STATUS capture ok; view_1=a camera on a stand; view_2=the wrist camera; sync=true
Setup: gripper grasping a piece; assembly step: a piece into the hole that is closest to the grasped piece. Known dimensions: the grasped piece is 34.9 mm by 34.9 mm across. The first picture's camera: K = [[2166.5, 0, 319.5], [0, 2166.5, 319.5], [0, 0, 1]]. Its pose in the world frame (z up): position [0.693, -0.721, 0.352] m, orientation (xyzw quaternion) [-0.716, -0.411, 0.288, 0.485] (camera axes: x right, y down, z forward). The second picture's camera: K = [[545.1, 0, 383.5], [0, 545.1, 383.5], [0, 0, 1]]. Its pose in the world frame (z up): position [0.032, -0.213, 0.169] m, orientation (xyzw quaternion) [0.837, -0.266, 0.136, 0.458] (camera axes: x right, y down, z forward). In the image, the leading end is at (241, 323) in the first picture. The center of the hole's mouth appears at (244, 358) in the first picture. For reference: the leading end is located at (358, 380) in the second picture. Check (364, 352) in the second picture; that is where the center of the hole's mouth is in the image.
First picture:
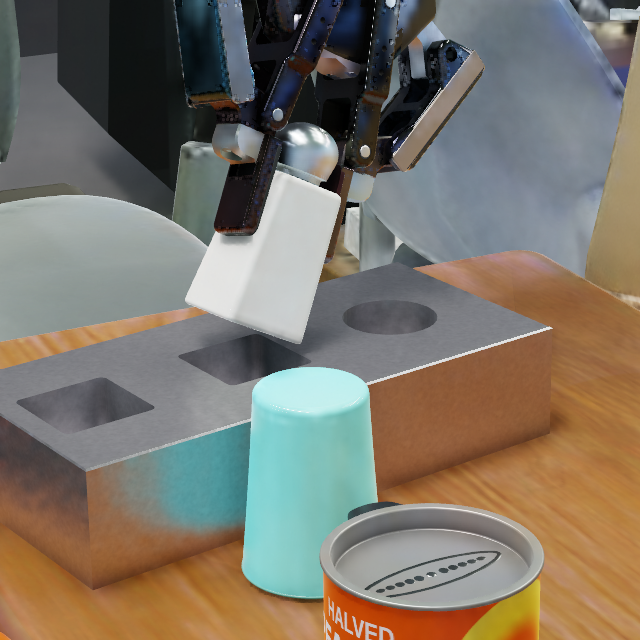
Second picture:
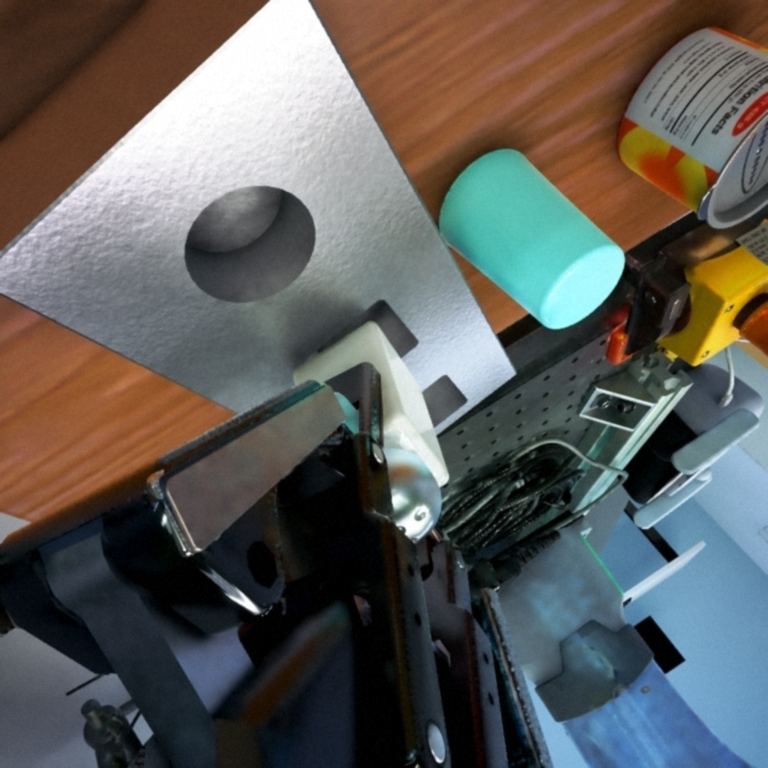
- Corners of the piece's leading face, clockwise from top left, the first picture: (181, 301), (253, 326), (302, 346), (229, 320)
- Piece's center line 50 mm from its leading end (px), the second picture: (379, 460)
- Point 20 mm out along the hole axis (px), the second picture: (389, 389)
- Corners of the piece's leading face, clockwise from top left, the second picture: (290, 370), (372, 317), (421, 388), (344, 436)
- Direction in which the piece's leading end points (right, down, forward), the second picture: [-0.17, -0.46, 0.87]
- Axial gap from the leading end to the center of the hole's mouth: 10.9 mm
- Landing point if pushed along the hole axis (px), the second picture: (345, 360)
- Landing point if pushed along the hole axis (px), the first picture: (242, 350)

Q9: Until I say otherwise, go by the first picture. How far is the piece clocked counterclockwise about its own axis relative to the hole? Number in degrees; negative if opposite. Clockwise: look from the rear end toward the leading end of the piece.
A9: -4

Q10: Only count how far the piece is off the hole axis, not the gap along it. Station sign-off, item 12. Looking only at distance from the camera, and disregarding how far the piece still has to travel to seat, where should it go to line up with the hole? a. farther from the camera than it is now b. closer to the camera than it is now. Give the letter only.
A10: b

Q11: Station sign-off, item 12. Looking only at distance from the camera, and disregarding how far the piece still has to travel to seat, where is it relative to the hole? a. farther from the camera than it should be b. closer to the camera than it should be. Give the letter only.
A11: a

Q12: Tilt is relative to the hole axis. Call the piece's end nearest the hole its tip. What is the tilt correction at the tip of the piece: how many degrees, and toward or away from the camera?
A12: 20° away from the camera

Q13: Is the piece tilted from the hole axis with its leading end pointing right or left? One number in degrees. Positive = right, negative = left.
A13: -22

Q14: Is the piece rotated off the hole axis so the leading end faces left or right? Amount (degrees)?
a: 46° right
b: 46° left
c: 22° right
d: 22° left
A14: d

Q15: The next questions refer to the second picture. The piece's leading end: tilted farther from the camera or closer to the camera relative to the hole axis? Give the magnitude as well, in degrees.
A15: Farther, 28°

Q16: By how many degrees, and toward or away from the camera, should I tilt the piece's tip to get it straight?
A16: 28 degrees, toward the camera.

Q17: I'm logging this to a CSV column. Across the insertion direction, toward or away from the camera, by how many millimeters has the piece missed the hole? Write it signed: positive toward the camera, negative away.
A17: 2.9

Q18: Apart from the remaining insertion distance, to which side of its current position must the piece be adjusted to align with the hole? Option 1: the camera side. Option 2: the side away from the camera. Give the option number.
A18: 2
